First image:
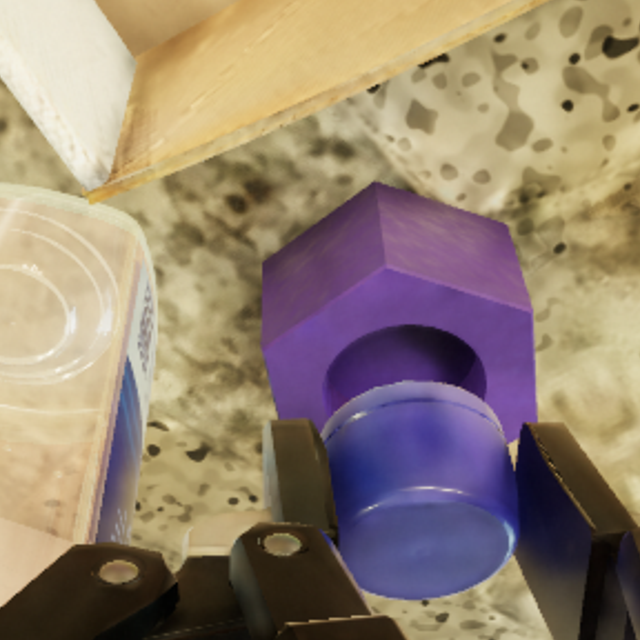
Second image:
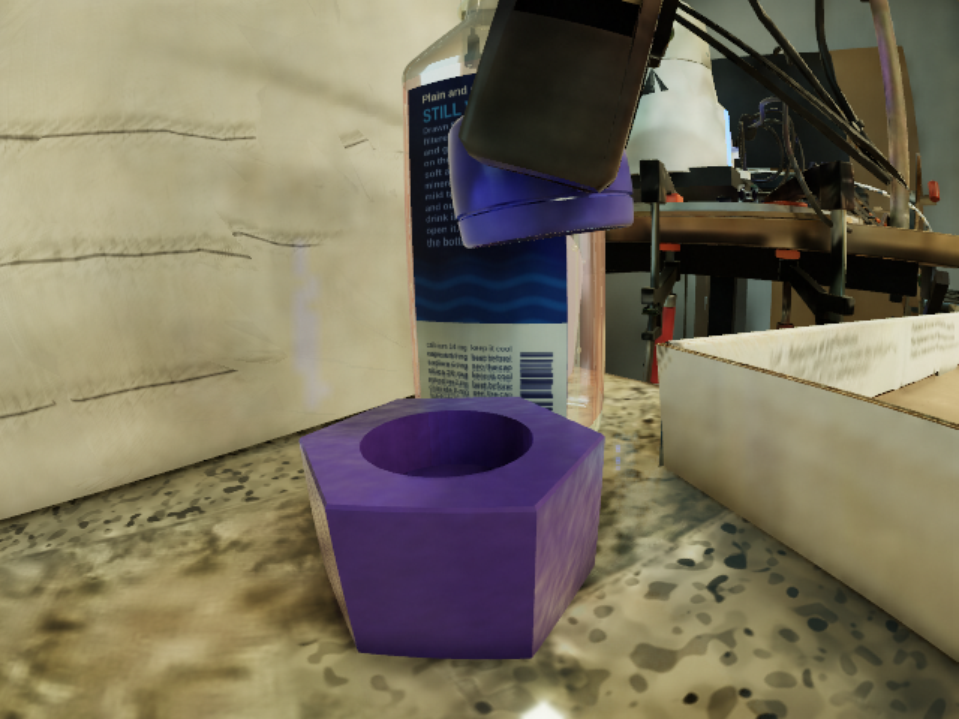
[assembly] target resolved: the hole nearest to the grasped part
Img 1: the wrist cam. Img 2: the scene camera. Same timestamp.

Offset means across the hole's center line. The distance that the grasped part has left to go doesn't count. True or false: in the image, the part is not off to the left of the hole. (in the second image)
True

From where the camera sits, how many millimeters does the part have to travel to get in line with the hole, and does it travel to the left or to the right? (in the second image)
19.6 mm, to the left

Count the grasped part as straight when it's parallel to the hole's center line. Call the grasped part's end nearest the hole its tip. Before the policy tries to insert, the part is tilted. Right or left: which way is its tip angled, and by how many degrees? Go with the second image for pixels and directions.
Right, 7 degrees

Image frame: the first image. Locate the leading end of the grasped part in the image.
(408, 442)

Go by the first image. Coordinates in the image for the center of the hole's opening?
(404, 391)

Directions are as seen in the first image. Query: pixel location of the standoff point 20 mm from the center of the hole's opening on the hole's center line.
(413, 460)

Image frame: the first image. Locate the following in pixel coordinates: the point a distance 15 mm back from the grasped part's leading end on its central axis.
(418, 516)

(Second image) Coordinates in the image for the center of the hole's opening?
(446, 438)

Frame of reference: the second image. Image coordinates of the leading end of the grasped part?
(549, 236)

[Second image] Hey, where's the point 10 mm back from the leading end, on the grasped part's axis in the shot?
(540, 179)

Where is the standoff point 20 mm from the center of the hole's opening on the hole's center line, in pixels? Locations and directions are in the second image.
(440, 332)

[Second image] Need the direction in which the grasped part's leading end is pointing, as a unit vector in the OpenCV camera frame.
[0.16, 0.97, 0.21]

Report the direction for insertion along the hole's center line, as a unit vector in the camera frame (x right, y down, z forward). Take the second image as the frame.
[0.03, 0.98, 0.22]

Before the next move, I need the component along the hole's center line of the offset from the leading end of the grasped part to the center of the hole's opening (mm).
36.4

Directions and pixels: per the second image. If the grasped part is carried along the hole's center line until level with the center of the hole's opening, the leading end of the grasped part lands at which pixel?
(550, 435)

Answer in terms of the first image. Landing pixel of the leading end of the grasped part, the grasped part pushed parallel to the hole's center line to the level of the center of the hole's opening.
(391, 311)
